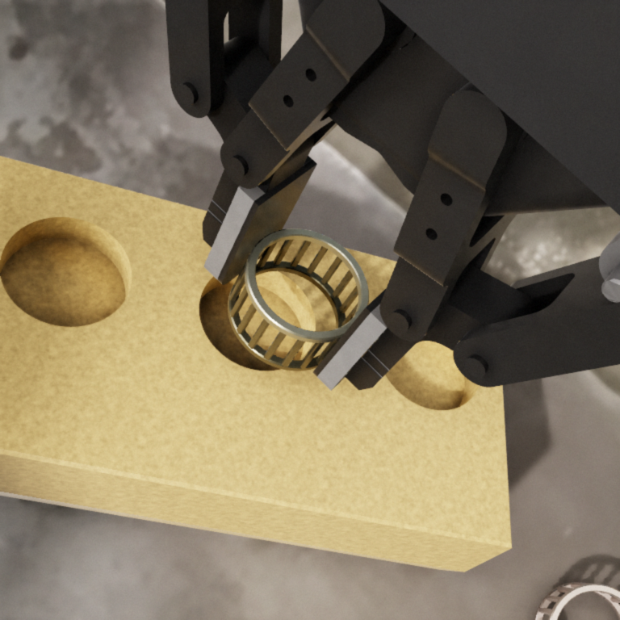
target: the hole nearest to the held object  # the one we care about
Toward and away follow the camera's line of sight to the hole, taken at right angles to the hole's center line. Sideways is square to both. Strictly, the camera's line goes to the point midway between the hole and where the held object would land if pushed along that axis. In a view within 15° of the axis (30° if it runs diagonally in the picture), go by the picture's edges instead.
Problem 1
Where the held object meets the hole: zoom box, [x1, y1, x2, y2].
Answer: [150, 210, 440, 500]
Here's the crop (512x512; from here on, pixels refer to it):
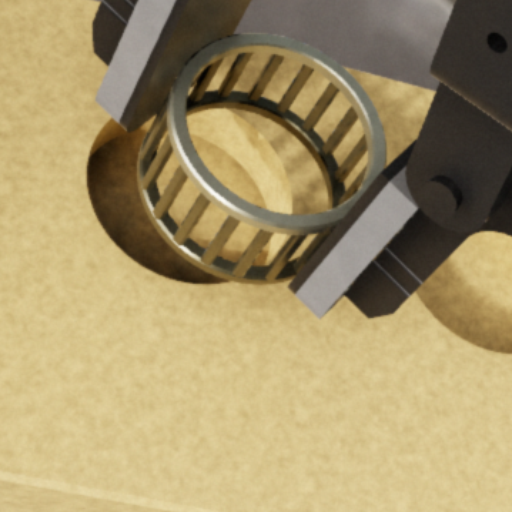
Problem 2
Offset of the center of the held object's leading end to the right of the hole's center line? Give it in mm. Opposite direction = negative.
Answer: 6.8
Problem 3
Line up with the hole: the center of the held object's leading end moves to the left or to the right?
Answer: left
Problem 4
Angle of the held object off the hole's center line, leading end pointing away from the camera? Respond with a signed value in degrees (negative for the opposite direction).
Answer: -1
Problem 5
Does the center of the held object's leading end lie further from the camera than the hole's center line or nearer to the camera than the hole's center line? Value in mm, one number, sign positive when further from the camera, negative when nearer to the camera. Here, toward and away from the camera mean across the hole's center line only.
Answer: -6.2
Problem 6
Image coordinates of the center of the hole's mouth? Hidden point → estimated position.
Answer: (191,187)
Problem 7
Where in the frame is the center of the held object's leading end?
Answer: (241,188)
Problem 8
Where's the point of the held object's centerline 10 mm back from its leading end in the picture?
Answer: (263,154)
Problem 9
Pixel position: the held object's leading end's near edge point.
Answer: (193,266)
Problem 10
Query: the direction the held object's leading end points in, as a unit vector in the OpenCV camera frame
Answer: [-0.34, 0.50, 0.80]
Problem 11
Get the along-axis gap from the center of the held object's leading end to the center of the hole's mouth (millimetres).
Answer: 16.4
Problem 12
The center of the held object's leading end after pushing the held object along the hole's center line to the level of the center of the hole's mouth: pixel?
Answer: (209,236)
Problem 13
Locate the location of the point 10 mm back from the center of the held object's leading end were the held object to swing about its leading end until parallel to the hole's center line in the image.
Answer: (262,156)
